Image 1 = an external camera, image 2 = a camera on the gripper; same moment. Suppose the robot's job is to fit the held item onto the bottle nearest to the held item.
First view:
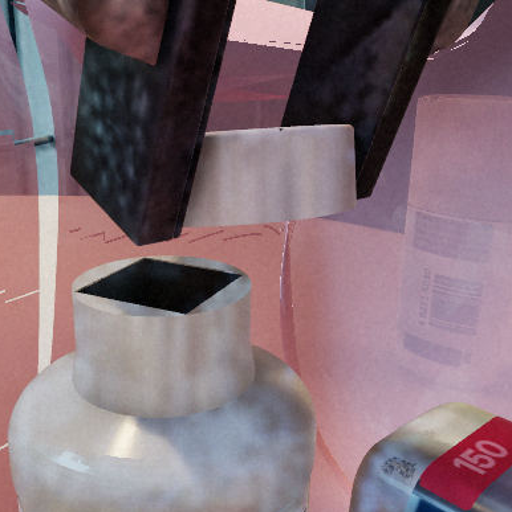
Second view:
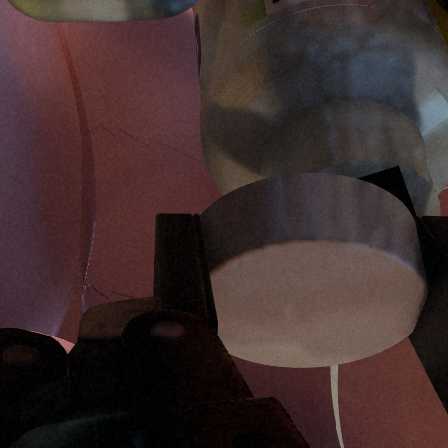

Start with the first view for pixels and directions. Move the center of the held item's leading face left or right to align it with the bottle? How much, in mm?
Left, 13 mm
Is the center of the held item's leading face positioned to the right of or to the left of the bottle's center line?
Right
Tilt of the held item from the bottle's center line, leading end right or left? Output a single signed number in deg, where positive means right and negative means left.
4
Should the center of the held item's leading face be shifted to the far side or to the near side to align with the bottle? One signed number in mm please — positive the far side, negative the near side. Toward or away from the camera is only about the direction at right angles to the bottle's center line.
-3
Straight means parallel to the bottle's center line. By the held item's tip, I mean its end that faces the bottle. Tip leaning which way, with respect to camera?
Toward the camera.
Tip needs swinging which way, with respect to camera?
Away from the camera.
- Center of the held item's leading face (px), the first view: (241, 211)
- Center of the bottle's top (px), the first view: (162, 282)
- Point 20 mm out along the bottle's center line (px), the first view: (159, 165)
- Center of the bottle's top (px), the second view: (356, 222)
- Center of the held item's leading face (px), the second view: (301, 245)
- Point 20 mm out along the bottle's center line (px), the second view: (377, 305)
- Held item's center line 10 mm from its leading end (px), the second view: (306, 294)
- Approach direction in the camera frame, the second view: [0.01, -0.63, 0.78]
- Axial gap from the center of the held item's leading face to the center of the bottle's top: 12 mm
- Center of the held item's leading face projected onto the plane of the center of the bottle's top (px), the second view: (293, 198)
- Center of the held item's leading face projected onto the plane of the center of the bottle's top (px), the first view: (240, 276)
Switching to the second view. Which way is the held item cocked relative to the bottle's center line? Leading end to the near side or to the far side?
Near side
